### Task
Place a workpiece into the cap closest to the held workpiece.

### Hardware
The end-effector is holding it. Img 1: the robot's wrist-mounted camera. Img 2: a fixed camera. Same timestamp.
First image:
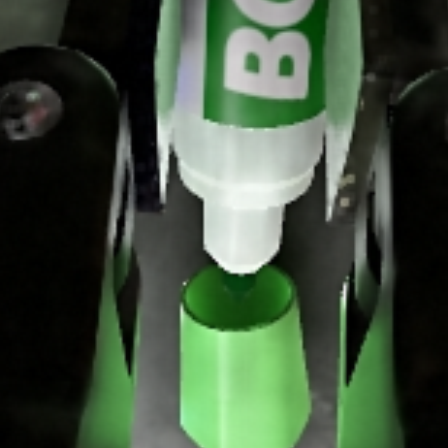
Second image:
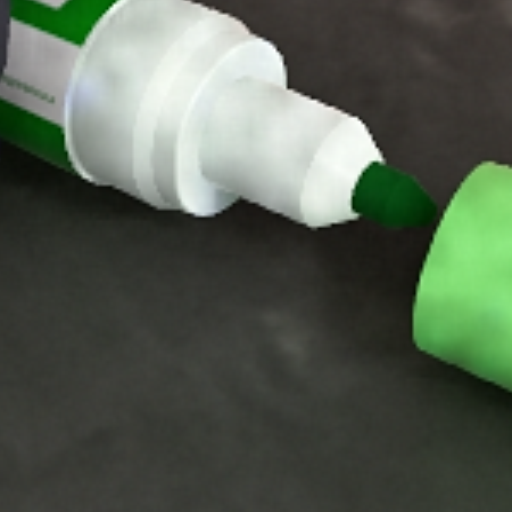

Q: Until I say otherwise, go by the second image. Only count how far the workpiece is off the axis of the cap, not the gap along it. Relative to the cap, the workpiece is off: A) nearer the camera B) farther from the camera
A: A
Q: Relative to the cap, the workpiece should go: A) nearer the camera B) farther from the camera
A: B
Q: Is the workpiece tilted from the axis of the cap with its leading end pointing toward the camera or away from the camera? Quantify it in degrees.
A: 3° toward
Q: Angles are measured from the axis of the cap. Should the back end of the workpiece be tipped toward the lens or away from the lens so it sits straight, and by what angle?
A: Toward the lens, 3°
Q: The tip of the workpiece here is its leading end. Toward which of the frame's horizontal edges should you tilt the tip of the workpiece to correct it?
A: Toward the top edge
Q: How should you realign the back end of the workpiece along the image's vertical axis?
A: Tilt it down
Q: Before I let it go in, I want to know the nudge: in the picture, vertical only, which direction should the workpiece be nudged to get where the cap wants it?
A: Down
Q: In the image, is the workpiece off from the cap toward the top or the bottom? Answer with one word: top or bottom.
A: top
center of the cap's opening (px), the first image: (238, 293)
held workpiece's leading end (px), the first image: (237, 298)
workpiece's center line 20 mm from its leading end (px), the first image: (246, 165)
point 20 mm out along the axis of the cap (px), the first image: (229, 163)
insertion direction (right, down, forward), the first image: [0.06, 0.92, 0.40]
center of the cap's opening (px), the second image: (456, 257)
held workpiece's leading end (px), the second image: (433, 215)
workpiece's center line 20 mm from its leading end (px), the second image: (225, 127)
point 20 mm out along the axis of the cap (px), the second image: (236, 183)
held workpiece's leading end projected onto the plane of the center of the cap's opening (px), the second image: (459, 224)
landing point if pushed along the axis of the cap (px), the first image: (238, 310)
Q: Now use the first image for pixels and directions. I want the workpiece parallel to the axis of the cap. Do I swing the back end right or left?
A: left
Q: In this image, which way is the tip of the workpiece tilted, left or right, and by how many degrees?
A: Left, 6 degrees
